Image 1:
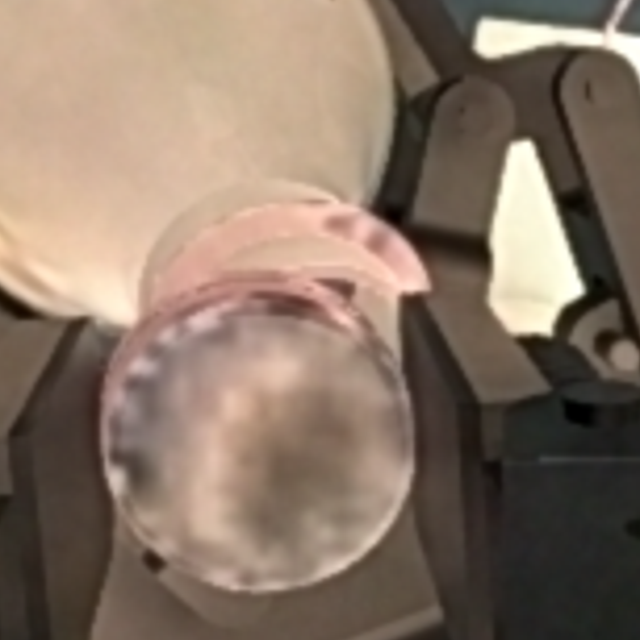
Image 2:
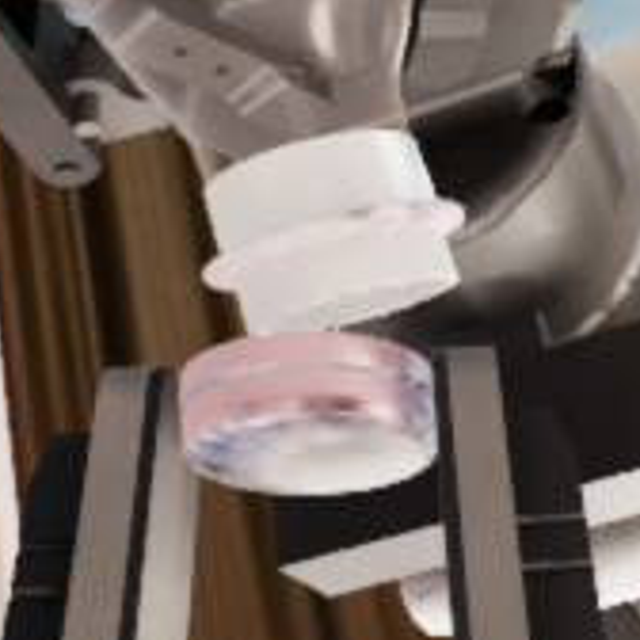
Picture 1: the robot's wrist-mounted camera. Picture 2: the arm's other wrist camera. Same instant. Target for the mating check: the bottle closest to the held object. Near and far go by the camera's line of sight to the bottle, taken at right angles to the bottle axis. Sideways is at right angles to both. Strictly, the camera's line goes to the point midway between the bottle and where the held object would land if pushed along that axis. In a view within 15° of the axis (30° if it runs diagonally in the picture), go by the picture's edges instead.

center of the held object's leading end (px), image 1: (253, 416)
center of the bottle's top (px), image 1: (309, 376)
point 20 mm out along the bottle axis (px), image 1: (370, 501)
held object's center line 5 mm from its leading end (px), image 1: (253, 434)
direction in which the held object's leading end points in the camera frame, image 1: [0.02, -0.17, 0.98]
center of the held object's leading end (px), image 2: (308, 381)
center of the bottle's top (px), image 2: (355, 309)
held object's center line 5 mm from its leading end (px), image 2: (307, 427)
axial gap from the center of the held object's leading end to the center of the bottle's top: 6.3 mm
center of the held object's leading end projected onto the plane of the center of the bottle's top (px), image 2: (295, 324)
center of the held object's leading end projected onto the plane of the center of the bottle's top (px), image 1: (239, 380)

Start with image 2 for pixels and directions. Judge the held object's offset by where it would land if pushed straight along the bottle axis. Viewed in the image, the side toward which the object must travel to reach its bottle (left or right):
Right

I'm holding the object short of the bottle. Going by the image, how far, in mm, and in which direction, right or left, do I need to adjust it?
7.0 mm, right

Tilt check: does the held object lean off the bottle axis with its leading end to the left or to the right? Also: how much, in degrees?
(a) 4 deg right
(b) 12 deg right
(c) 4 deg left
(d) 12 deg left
b

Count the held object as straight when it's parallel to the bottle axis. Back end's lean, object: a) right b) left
b

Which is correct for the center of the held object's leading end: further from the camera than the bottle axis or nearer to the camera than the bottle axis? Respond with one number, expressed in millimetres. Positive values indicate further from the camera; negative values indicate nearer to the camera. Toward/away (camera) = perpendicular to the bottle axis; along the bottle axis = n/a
-0.7

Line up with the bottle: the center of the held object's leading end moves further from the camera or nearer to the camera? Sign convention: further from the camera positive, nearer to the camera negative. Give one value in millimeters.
0.7

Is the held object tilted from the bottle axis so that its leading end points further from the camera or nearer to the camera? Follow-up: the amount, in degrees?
16 deg further

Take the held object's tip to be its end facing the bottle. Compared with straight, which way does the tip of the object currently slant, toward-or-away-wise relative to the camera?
Away from the camera

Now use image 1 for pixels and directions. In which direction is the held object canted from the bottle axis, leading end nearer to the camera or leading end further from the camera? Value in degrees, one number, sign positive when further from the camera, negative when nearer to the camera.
20

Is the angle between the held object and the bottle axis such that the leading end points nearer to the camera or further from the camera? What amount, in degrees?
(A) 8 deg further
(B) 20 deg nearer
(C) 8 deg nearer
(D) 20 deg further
D
